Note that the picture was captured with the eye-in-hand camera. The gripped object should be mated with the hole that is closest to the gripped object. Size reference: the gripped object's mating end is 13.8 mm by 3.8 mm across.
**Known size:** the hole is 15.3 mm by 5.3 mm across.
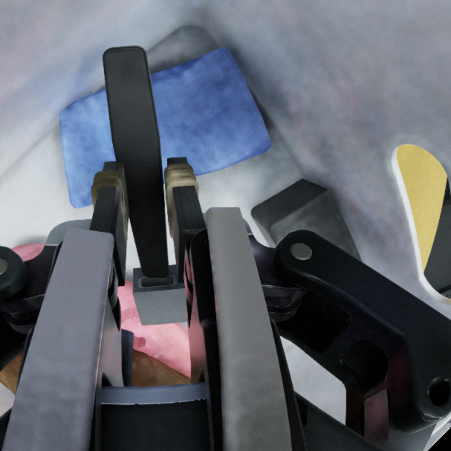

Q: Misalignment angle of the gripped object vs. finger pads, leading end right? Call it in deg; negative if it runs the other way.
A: 2.9
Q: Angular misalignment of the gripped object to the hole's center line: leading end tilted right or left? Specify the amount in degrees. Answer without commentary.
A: 0.1 degrees left
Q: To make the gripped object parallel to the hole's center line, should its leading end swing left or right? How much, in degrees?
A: 0.1 degrees right
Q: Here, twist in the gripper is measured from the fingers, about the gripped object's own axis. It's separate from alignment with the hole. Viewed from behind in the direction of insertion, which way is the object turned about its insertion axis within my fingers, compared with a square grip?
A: Clockwise
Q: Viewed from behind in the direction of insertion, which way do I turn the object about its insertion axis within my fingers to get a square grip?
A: Anticlockwise
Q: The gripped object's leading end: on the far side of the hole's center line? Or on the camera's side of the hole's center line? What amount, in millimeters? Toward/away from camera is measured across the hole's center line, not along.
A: 2.5 mm to the far side
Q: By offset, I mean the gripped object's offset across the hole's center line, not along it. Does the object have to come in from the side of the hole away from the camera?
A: Yes
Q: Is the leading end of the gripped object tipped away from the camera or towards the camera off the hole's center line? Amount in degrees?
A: 1.0 degrees away
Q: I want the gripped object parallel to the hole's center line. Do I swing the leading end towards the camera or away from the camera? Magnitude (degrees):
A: 1.0 degrees towards
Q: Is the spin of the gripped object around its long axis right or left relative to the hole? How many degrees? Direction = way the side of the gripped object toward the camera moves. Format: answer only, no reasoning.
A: 7.2 degrees left
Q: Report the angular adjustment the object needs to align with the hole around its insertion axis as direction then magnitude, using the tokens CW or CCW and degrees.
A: CCW 7.2
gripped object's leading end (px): (156, 275)
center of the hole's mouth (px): (157, 281)
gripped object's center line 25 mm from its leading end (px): (151, 242)
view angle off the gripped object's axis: 35.8 degrees
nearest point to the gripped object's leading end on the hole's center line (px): (156, 279)
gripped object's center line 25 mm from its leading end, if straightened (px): (151, 241)
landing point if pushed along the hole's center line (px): (156, 277)
